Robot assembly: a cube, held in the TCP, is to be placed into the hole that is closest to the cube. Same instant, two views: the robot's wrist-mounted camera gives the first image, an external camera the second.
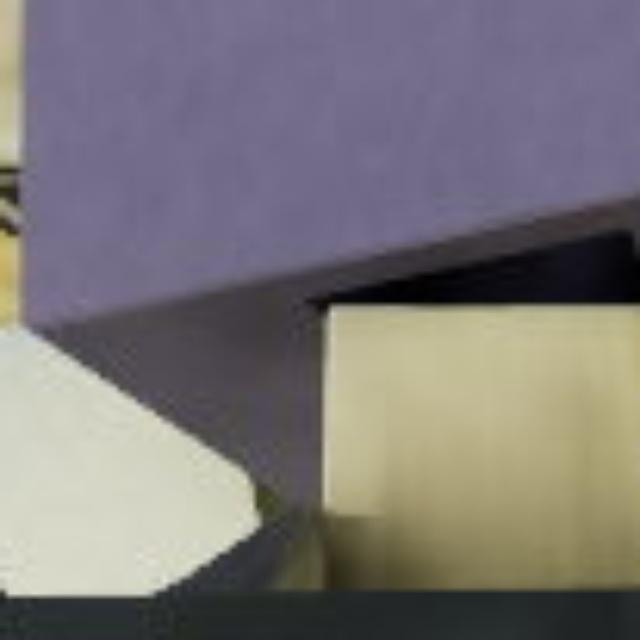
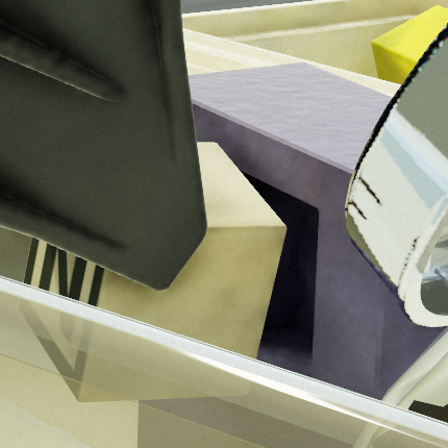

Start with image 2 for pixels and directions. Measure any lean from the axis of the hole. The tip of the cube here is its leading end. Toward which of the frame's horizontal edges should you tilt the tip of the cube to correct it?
Toward the top edge

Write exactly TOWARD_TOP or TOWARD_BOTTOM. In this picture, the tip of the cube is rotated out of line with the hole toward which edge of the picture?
TOWARD_BOTTOM

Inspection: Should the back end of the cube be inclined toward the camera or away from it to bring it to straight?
The back end should be inclined 5° toward the camera.

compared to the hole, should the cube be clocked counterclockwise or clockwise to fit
counterclockwise

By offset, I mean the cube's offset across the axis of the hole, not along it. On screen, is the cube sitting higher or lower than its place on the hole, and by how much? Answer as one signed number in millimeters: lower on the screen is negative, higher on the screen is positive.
+2 mm

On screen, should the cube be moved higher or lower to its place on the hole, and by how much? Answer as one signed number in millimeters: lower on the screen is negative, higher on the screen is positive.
-2 mm
